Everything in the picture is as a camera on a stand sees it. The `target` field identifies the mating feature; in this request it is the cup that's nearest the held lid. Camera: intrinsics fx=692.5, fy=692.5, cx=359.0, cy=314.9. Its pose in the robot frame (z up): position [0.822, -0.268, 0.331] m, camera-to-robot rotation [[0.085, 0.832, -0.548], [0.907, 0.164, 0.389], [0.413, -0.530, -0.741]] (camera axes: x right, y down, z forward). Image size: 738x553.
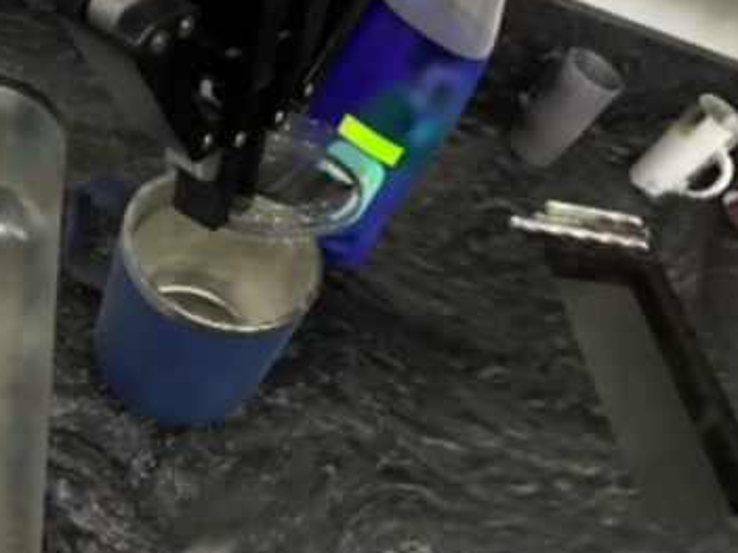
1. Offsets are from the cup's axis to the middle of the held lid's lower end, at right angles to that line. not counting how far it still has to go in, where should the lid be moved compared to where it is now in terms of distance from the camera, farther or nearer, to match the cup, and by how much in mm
nearer, 22.1 mm
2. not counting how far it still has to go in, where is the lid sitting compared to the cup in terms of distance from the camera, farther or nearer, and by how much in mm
farther, 22.1 mm
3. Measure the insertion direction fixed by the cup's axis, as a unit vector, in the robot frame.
[0.00, 0.00, -1.00]
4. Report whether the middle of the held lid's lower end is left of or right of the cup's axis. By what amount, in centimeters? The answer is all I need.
0.67 cm right
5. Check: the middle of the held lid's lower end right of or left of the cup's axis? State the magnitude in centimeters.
0.67 cm right
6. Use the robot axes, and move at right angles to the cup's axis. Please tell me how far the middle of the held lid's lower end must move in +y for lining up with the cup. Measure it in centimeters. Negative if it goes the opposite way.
-1.32
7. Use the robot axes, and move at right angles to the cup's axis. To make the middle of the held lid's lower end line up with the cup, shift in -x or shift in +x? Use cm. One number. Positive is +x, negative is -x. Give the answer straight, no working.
1.89
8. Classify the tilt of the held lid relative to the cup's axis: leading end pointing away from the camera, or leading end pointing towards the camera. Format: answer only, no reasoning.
towards
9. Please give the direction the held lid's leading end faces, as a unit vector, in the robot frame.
[0.27, 0.23, -0.94]
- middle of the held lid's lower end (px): (270, 191)
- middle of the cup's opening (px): (229, 243)
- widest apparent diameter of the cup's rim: 194 px
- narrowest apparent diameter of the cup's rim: 141 px
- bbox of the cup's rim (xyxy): [131, 171, 317, 323]
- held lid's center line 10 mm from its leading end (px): (272, 171)
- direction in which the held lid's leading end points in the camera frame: [-0.16, 0.76, 0.64]
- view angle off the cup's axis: 41.8 deg
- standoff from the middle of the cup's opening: 1.80 cm
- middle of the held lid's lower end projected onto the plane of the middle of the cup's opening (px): (258, 217)
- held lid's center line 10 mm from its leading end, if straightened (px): (278, 176)
